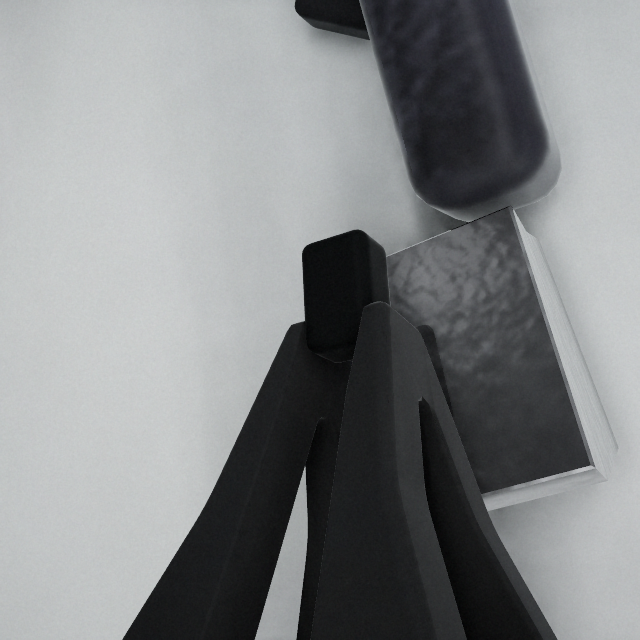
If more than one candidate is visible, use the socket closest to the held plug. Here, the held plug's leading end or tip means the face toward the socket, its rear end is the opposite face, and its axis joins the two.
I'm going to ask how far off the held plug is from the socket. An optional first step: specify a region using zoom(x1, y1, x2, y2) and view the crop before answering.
zoom(210, 180, 520, 490)
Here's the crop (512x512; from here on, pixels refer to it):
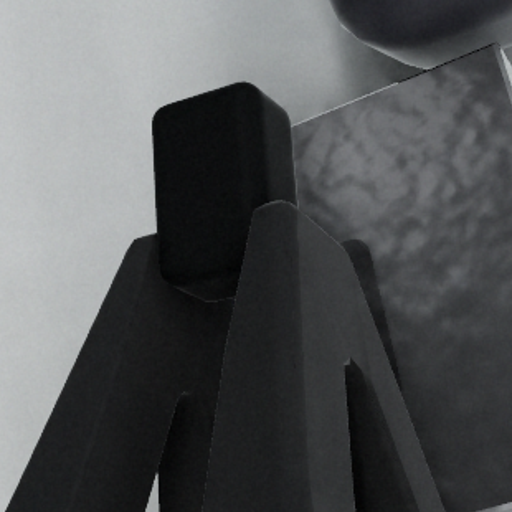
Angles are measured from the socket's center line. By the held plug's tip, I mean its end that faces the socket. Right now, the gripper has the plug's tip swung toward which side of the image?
Right
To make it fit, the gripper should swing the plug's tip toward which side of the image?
Left
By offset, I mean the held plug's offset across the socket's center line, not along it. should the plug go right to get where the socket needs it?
no
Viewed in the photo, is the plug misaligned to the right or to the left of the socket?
Right
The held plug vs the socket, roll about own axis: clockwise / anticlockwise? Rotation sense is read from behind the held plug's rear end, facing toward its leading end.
clockwise
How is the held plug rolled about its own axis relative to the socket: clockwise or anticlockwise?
clockwise
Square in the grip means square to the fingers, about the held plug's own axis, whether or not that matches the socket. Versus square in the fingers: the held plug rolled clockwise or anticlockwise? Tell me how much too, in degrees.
0 degrees
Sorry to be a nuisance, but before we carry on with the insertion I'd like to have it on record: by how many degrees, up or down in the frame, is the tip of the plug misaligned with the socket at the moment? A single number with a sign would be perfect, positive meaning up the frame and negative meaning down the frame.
+4°
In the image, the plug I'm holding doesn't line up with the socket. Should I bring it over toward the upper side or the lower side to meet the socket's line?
lower
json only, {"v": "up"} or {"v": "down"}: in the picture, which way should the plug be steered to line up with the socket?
{"v": "down"}
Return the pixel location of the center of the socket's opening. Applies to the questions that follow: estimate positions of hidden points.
[327, 333]
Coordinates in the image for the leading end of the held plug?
[250, 208]
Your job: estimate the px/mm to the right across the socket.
7.8
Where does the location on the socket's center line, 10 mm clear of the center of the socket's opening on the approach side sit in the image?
[294, 308]
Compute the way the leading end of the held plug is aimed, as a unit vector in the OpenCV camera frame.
[0.51, 0.28, 0.82]
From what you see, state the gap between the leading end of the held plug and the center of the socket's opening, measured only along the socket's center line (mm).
30
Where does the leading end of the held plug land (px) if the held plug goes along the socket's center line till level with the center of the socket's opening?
[357, 298]
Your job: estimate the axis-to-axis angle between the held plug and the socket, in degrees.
5
